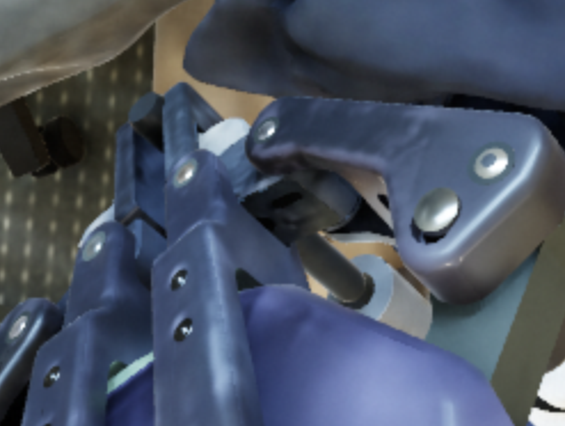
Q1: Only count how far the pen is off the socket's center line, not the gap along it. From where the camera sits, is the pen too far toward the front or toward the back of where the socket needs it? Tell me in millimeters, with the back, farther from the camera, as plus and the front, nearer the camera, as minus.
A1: -2.6 mm
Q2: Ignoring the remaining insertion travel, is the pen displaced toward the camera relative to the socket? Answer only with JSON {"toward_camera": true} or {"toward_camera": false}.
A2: {"toward_camera": true}
